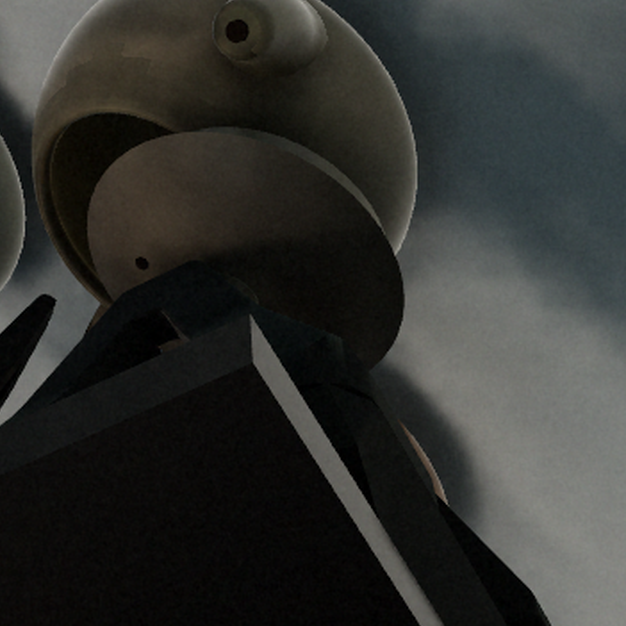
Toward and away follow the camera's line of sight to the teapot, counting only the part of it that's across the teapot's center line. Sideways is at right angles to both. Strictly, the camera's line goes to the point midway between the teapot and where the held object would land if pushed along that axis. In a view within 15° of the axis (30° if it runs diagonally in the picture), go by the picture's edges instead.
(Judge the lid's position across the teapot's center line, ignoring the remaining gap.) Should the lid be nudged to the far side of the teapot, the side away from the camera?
Yes

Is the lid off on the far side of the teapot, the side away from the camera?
No

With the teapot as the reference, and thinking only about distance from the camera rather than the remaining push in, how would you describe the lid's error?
Closer to the camera than the target

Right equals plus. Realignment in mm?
-14.5 mm

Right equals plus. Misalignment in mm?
14.5 mm

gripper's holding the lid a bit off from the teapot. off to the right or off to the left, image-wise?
to the right

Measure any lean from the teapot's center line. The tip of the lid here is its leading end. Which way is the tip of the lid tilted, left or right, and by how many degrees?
Left, 10 degrees

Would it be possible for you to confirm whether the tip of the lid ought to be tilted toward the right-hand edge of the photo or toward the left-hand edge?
It ought to be tilted toward the right-hand edge.
